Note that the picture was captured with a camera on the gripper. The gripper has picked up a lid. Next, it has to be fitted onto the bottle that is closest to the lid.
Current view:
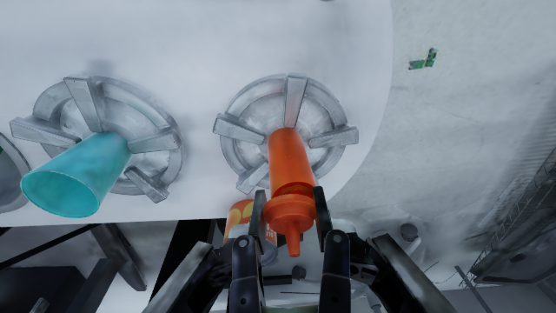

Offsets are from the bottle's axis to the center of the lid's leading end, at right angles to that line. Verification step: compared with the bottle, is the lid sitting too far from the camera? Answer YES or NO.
NO
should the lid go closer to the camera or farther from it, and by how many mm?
farther from the camera, 6 mm
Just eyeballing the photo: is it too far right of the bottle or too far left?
It's too far left.
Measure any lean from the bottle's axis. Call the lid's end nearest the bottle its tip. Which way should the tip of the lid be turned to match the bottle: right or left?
Left
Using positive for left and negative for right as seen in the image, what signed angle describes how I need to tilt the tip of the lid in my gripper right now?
4°
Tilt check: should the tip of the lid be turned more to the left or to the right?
left
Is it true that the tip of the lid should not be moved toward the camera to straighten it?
Yes
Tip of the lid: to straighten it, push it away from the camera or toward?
Away
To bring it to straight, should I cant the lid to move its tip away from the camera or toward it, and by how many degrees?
Tip away from the camera, 13°
